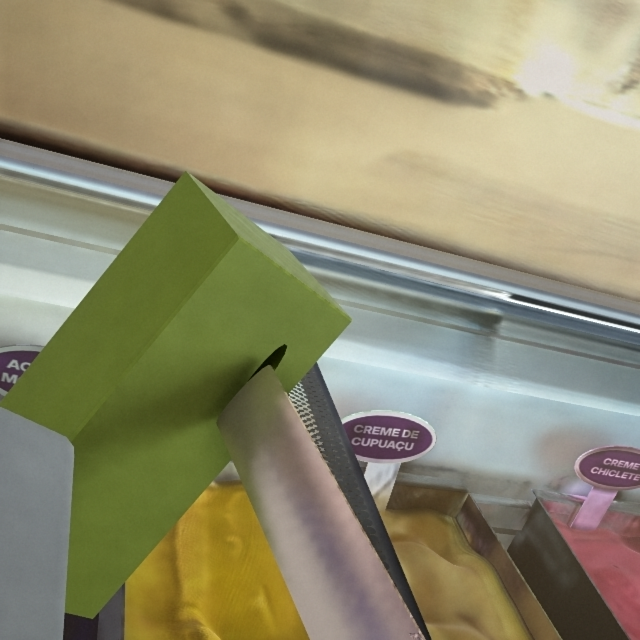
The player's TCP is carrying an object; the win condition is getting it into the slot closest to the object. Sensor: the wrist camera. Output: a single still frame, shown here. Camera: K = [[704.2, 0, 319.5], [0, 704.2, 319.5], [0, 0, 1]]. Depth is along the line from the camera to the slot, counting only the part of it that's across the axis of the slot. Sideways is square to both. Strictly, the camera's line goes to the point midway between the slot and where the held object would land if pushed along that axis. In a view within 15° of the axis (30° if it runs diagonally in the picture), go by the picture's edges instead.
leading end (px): (243, 394)
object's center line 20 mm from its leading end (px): (280, 469)
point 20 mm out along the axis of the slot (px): (297, 438)
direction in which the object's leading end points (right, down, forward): [-0.40, -0.58, 0.71]
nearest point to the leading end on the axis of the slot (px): (264, 384)
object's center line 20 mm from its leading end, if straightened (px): (279, 459)
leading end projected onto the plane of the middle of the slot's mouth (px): (239, 387)

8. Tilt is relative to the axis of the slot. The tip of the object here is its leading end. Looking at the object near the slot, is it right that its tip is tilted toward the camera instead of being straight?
Yes

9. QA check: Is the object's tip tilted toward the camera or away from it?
The tip is tilted 7° toward the camera.

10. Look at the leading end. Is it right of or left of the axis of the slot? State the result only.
left
